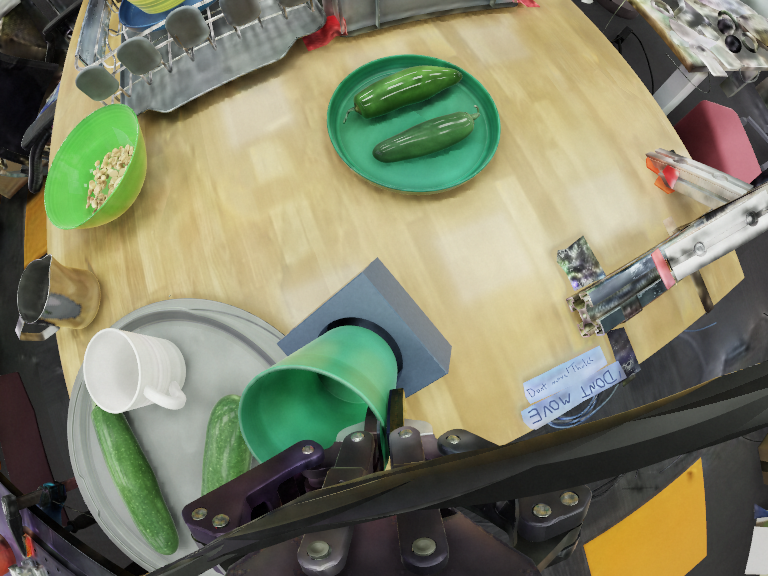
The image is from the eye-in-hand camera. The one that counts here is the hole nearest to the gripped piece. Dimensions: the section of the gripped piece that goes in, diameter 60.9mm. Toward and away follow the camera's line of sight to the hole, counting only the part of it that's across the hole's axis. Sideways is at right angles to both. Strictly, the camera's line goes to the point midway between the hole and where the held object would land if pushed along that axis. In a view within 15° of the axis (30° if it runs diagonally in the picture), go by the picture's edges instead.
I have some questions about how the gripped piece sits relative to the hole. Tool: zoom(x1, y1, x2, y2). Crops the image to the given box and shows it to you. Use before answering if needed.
zoom(190, 230, 460, 500)
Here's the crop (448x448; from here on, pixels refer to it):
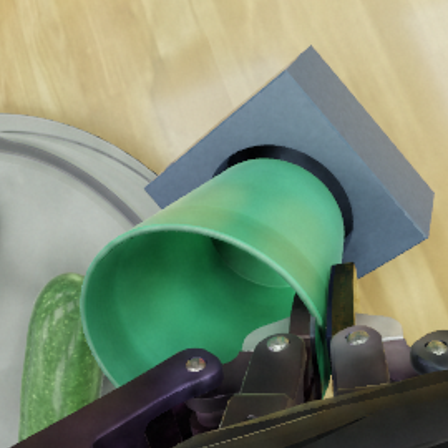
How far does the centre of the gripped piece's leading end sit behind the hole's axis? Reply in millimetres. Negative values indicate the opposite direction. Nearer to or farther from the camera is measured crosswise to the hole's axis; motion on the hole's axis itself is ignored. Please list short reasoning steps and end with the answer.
Leading end at [272, 226], hole at [277, 215]
Gap along the axis ≈ 7.8 mm
Pushed straight in, it lands at [278, 216]
Its miss has a component of 0.8 px away from the viewer
Scale that way ≈ 2.03 px/mm
Offset = 0.8 / 2.03 = 0.4 mm
Answer: 0.4
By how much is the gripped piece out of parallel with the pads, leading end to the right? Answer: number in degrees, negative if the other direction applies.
8
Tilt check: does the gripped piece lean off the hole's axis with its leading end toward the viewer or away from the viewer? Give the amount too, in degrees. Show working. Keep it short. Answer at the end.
If it were straight, the gripped piece would be seen about 36° from end-on
It's seen about 28° from end-on
Its rear end leans 36 - 28 = 8° toward the viewer, so its leading end points away from the viewer
Answer: Away, 8°
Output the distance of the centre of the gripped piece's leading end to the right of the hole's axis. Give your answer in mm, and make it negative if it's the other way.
0.4
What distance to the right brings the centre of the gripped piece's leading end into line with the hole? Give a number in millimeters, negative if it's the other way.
-0.4
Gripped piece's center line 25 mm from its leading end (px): [255, 253]
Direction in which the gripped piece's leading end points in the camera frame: [0.17, -0.20, 0.96]
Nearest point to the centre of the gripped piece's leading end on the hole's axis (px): [272, 224]
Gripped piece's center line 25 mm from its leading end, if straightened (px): [251, 260]
